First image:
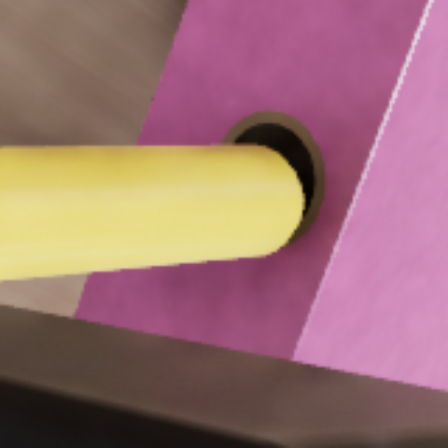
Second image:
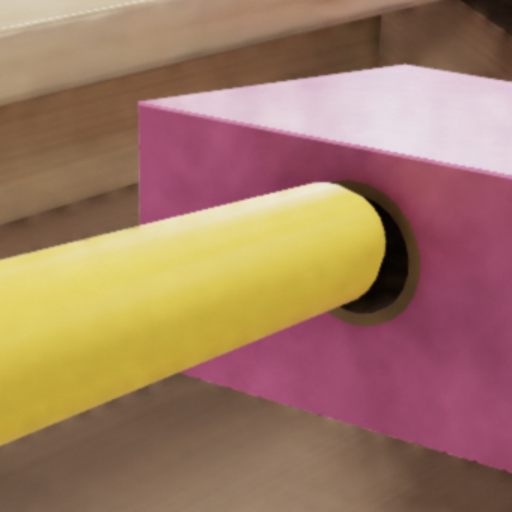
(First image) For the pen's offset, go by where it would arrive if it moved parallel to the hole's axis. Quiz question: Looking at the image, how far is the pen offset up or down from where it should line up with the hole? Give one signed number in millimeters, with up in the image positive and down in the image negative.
-3 mm
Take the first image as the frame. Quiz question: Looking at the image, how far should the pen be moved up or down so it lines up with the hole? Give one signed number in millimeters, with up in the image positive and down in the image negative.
+3 mm
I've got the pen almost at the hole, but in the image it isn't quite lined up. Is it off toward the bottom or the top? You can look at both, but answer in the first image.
bottom
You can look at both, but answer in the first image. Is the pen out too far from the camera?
No
